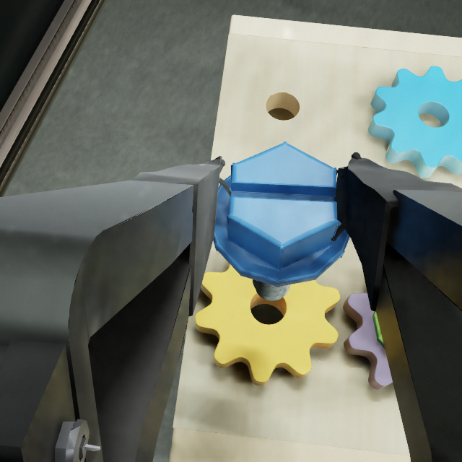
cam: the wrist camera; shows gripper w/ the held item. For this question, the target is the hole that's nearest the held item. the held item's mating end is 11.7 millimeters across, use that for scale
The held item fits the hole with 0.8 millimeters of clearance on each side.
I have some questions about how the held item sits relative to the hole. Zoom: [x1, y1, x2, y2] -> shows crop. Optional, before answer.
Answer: [190, 210, 360, 380]
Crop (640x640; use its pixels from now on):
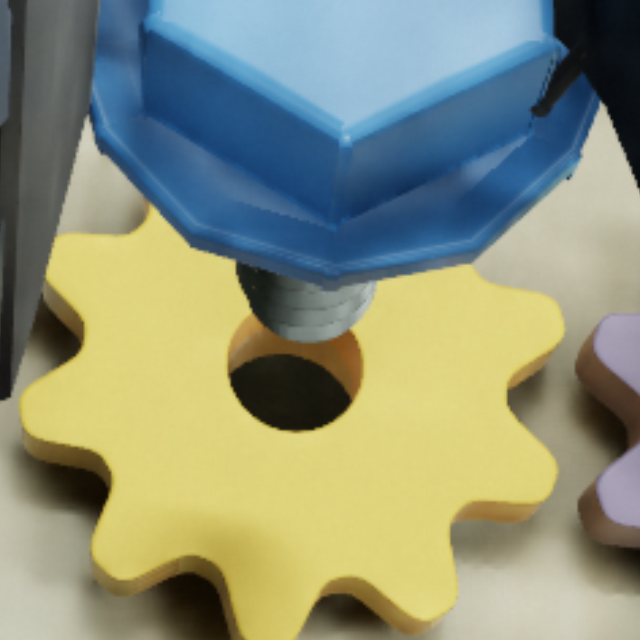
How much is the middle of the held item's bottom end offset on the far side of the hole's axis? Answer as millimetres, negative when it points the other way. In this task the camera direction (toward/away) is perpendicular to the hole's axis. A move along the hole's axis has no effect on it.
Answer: -3.4
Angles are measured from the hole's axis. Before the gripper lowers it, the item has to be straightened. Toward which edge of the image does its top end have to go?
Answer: Right
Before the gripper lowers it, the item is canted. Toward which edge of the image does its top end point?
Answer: Left
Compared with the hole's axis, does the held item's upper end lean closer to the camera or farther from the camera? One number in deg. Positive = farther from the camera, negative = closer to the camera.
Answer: 1
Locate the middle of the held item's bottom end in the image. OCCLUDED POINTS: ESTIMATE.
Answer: (309, 284)
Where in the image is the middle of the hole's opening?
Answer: (295, 364)
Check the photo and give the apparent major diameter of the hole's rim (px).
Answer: 137 px
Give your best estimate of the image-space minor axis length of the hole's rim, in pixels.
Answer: 130 px
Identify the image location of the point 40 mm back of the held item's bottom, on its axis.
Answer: (340, 72)
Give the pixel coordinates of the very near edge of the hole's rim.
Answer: (275, 428)
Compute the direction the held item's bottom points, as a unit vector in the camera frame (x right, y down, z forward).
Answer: [0.02, 0.43, 0.90]
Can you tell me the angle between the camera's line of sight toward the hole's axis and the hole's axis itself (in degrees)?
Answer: 17°
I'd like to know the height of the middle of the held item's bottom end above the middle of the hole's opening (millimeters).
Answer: 34.3 mm
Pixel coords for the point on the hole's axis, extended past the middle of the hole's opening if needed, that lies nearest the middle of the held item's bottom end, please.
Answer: (330, 249)
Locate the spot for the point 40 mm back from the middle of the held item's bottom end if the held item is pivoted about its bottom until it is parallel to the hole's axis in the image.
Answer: (366, 91)
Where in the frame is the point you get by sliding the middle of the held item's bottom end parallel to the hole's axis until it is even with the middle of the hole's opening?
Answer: (277, 394)
